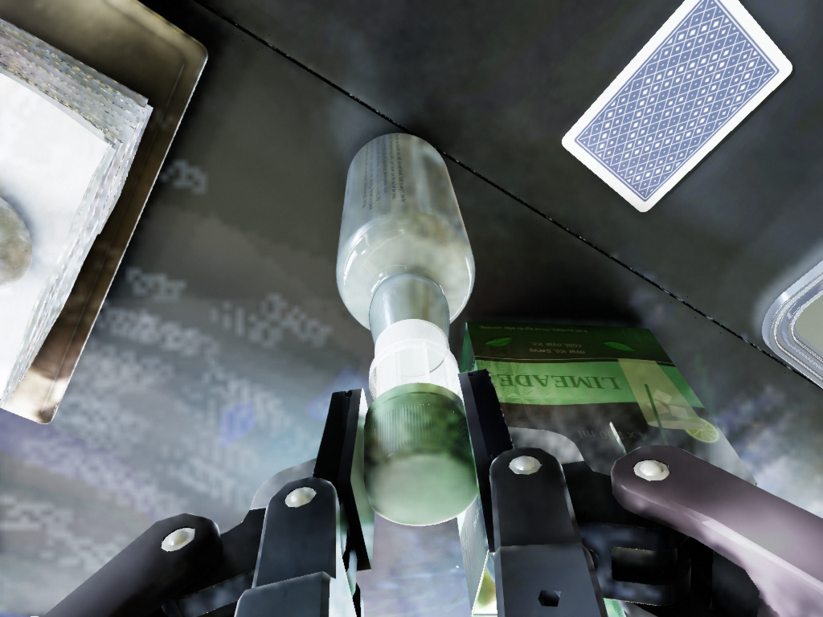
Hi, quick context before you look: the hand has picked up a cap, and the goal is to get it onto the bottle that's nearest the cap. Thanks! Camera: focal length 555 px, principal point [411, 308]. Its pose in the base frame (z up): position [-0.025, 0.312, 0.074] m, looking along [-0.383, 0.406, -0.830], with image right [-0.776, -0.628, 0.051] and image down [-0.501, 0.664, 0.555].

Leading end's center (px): [417, 422]
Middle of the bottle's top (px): [417, 412]
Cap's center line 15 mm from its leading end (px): [420, 471]
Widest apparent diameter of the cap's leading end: 105 px
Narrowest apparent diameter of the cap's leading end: 76 px
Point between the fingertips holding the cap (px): [416, 414]
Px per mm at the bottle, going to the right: 4.0
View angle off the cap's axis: 45°
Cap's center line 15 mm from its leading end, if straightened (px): [421, 472]
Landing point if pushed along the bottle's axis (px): [416, 407]

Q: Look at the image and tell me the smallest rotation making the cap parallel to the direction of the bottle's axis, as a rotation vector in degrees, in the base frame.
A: [0, -1, 0]

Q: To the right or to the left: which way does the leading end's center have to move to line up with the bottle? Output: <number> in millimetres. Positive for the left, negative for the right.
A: -0.2

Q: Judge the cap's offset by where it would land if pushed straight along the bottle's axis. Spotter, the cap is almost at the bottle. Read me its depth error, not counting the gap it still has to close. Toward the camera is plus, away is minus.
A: +1.8 mm

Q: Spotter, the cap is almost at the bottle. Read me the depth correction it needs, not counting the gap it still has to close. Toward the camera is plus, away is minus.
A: -1.8 mm

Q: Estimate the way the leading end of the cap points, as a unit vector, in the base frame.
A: [-0.01, 0.00, -1.00]

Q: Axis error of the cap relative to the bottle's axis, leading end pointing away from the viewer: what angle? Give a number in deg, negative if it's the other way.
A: 1

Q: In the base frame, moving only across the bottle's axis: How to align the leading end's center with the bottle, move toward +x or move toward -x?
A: -x

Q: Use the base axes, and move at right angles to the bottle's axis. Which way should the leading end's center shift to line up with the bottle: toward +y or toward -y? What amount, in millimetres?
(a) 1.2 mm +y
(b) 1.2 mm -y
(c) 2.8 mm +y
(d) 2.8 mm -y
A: a

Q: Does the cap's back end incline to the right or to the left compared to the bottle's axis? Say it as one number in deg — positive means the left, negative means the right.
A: 0

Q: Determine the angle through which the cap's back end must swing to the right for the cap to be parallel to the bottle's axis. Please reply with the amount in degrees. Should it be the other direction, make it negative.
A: 0
